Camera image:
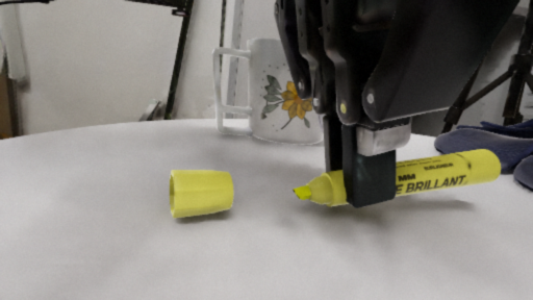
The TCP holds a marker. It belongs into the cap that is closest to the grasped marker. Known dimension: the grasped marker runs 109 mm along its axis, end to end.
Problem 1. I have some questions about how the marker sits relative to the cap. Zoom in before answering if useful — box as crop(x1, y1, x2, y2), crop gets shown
crop(180, 120, 340, 280)
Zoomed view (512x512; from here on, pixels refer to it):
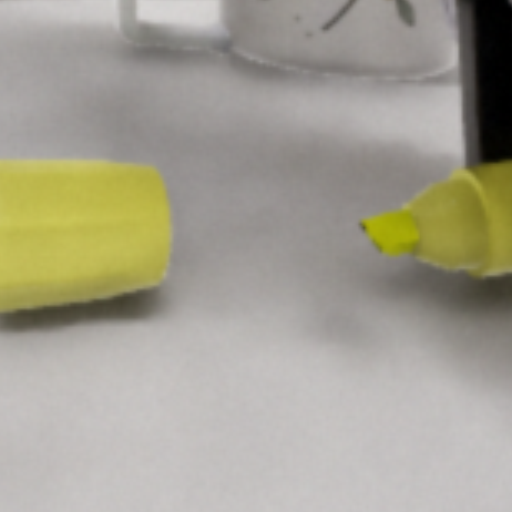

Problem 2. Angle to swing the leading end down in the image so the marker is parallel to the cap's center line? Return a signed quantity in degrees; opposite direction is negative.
-4.2

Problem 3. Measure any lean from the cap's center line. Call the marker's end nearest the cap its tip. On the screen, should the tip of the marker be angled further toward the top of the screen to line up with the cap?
Yes

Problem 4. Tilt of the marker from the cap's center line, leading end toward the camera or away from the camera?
away

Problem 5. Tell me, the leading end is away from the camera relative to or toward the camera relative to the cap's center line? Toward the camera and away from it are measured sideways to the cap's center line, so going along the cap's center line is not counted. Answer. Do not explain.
toward

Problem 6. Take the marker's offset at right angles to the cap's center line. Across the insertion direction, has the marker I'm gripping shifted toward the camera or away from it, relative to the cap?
It has shifted toward the camera.

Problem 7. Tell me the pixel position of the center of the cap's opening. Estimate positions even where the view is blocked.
(152, 225)

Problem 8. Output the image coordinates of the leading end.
(363, 234)

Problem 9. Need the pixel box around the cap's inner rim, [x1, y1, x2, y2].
[137, 170, 169, 279]

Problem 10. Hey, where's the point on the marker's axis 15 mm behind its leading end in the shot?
(460, 219)

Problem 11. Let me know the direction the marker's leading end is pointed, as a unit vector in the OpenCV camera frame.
[-0.96, 0.11, -0.24]

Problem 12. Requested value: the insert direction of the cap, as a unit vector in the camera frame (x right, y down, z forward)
[-0.91, 0.01, -0.41]

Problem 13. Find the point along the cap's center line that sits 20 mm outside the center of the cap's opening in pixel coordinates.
(286, 216)

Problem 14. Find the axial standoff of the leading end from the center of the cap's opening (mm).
29.1

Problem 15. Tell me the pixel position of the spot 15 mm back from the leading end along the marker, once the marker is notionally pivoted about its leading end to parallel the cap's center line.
(452, 227)

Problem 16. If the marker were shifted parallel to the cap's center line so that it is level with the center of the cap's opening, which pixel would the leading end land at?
(167, 248)
